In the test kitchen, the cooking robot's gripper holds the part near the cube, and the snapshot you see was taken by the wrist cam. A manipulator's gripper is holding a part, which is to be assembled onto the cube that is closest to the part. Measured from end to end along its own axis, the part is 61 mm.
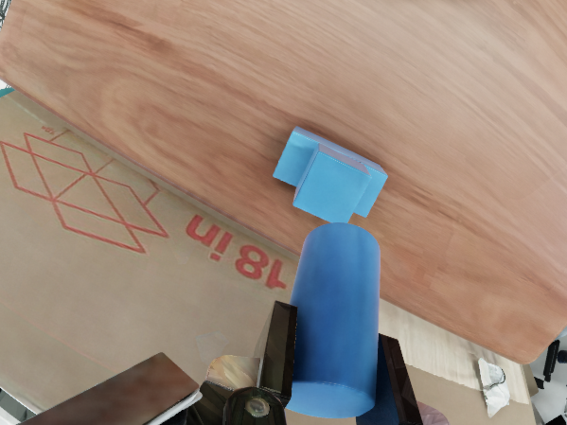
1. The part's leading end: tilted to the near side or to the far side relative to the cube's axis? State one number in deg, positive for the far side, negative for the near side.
-17.9
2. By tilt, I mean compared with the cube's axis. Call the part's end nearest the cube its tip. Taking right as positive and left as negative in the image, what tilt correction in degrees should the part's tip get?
-10.7°
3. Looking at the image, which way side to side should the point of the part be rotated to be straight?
Left
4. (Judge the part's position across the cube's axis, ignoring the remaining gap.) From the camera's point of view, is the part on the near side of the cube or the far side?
The far side.
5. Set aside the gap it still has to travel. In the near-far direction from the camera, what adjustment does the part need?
Move it nearer the camera.
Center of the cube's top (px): (332, 191)
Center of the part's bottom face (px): (341, 250)
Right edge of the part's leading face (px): (380, 250)
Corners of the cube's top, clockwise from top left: (318, 150), (373, 177), (344, 229), (291, 205)
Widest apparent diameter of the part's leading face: 77 px
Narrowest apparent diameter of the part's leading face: 54 px
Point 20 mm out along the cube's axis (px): (333, 204)
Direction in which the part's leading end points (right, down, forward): [0.12, -0.64, 0.76]
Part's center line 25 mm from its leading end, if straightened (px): (346, 284)
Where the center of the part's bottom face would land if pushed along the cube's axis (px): (336, 214)
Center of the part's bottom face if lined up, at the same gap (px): (336, 221)
